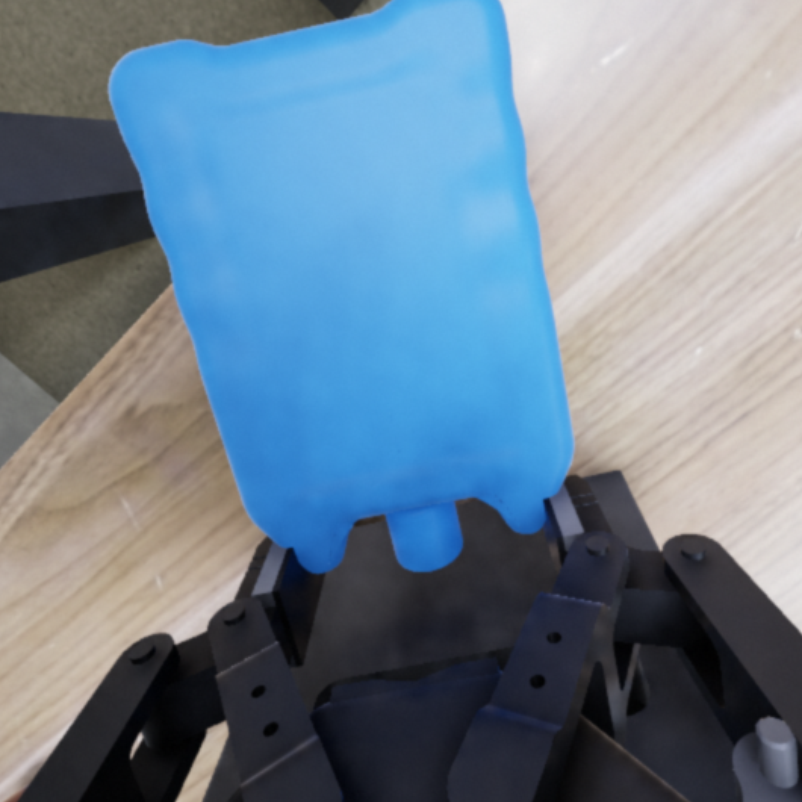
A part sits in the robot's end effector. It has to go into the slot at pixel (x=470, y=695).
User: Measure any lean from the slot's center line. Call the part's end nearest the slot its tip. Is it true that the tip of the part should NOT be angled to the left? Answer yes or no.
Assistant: yes

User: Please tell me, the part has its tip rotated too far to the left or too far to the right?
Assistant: Too far to the left.

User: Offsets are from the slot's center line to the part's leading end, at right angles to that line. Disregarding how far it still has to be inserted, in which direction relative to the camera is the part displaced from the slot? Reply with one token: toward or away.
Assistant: away

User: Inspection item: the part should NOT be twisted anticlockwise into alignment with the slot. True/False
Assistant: True
